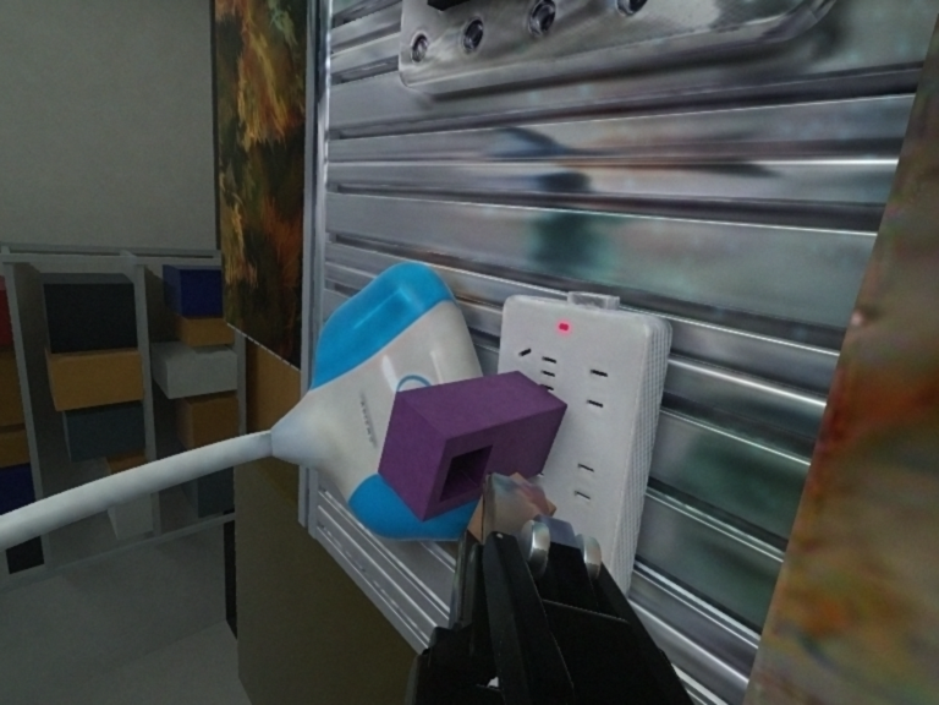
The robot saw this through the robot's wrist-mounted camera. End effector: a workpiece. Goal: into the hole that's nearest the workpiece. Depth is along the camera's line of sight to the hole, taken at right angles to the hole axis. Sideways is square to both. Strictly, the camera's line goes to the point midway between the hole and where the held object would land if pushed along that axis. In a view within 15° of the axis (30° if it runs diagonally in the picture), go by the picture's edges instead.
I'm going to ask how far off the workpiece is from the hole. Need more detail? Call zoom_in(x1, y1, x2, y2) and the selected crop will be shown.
zoom_in(410, 420, 540, 550)
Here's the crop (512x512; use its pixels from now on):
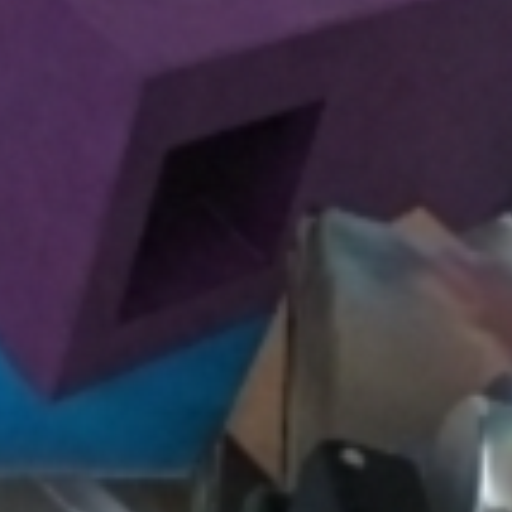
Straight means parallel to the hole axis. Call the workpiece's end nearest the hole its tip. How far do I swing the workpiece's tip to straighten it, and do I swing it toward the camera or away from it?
8°, away from the camera
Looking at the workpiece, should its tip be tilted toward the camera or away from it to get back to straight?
away
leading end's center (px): [323, 314]
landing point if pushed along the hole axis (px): [237, 231]
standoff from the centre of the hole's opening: 12 mm
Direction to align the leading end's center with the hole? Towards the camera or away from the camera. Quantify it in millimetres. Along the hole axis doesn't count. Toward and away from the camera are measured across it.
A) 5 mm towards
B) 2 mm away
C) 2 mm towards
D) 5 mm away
A
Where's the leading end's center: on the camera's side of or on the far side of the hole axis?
far side
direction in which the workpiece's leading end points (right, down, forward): [-0.68, -0.53, 0.51]
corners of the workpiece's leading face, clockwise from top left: [291, 275], [422, 203], [350, 348], [220, 428]
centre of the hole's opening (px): [222, 211]
